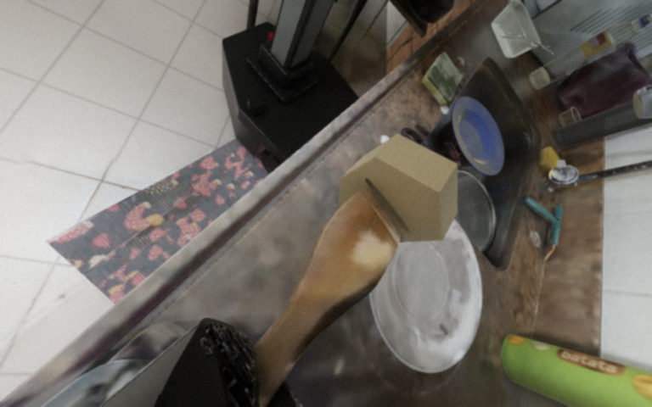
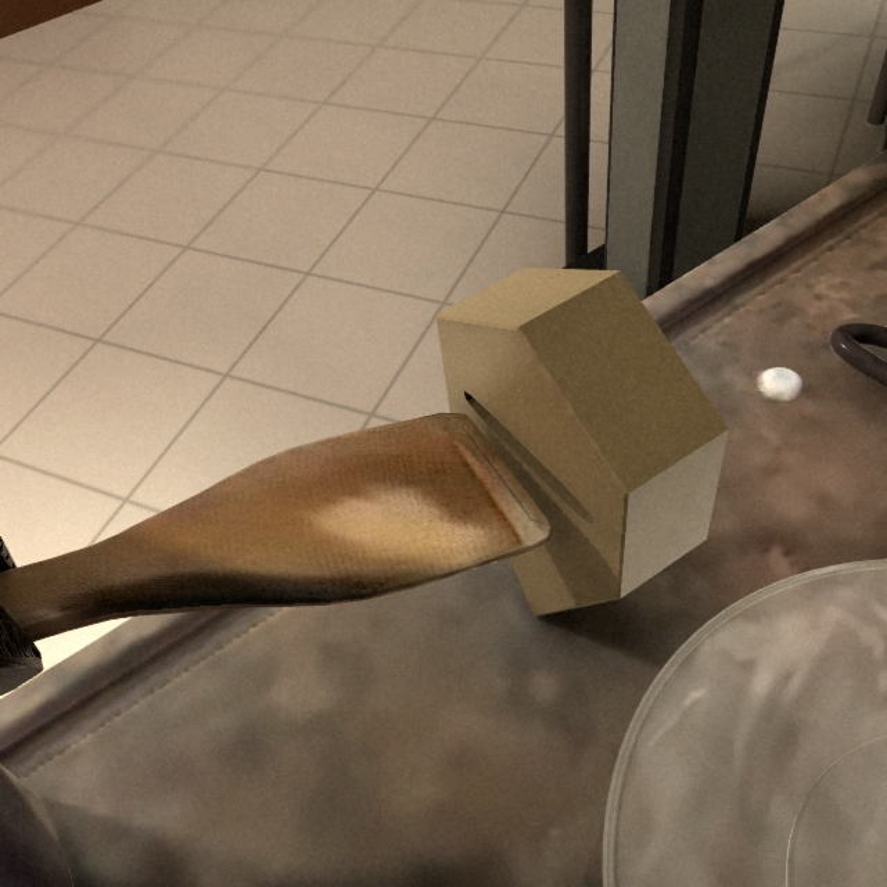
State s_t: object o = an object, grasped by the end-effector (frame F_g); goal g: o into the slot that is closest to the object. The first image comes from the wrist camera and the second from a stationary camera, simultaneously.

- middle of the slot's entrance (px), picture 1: (387, 206)
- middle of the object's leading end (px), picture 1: (382, 212)
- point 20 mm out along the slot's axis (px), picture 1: (376, 221)
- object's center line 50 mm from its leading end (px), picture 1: (357, 246)
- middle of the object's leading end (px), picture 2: (507, 469)
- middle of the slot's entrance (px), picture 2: (524, 454)
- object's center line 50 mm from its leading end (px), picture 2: (355, 512)
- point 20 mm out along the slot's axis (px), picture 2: (470, 486)
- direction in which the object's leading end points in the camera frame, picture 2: [0.88, -0.23, 0.42]
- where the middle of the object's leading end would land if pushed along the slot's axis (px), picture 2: (525, 458)
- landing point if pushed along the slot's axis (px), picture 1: (386, 207)
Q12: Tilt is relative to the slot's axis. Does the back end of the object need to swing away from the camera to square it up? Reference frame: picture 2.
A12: Yes
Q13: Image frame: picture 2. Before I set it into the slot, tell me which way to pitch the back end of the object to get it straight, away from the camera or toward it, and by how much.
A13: Away from the camera by 9°
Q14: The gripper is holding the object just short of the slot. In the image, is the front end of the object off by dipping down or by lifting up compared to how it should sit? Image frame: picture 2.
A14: down
